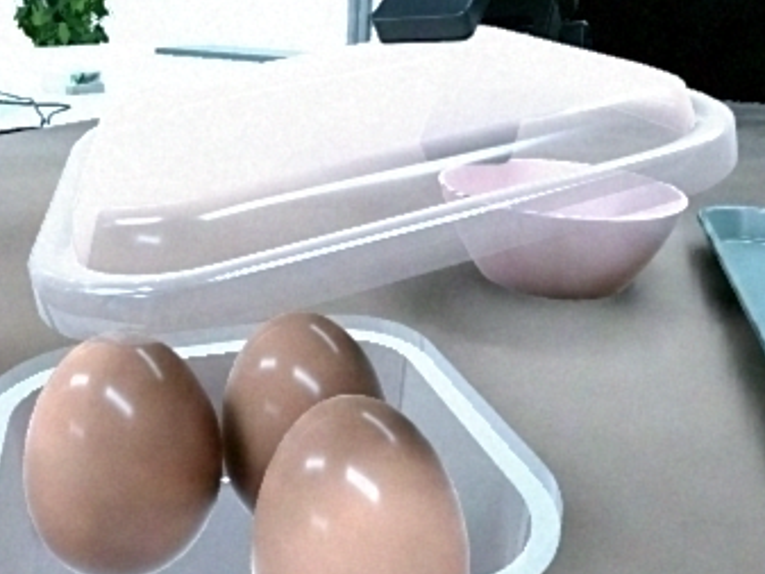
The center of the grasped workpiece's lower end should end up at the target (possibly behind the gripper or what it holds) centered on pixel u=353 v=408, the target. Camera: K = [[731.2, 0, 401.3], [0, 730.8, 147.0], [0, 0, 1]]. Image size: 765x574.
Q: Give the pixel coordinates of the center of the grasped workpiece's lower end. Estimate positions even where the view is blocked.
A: [362, 151]

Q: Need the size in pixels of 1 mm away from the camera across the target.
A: 2.9

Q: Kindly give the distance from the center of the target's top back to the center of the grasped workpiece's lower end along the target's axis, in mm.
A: 48.3 mm

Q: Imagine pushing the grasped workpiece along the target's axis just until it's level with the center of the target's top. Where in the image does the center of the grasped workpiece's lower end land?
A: [351, 392]

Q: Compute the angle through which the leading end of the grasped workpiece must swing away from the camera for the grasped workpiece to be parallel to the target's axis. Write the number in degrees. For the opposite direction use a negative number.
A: -7

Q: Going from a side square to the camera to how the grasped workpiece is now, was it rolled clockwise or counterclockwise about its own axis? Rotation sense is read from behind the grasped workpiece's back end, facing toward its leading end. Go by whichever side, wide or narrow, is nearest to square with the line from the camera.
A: counterclockwise

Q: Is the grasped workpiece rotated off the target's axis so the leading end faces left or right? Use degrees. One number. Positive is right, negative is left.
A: 11

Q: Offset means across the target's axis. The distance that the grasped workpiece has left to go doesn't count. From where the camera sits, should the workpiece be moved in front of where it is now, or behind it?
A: in front

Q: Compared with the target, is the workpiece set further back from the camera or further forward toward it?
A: Further back
